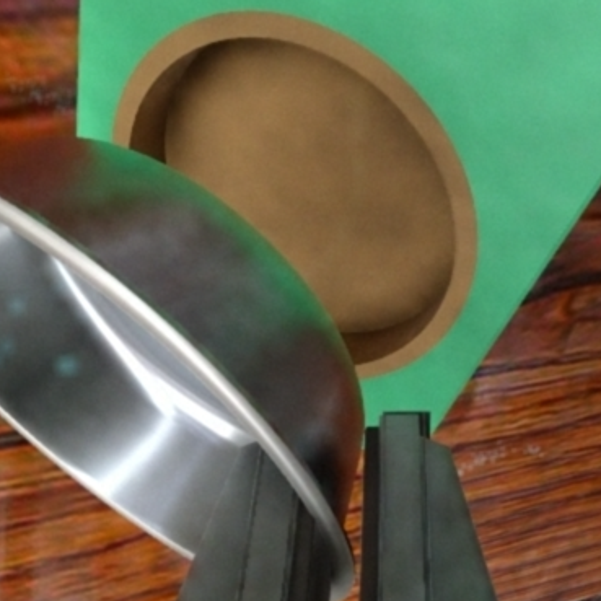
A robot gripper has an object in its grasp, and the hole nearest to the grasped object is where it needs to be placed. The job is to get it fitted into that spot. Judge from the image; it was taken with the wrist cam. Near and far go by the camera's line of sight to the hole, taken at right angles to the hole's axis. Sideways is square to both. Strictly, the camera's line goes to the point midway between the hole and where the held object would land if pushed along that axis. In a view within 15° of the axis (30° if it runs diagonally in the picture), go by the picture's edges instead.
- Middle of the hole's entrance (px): [281, 226]
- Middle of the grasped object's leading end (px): [199, 311]
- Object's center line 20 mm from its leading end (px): [100, 413]
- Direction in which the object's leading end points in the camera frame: [0.52, -0.68, 0.51]
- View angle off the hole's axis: 39°
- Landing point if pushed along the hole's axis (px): [305, 197]

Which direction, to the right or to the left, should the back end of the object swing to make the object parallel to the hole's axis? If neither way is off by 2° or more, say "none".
none

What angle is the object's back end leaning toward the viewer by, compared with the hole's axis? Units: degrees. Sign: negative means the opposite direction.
-15

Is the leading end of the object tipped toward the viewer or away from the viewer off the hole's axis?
Toward

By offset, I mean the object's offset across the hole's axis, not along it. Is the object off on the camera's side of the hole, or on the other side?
the camera's side

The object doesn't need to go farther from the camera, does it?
Yes, it does.
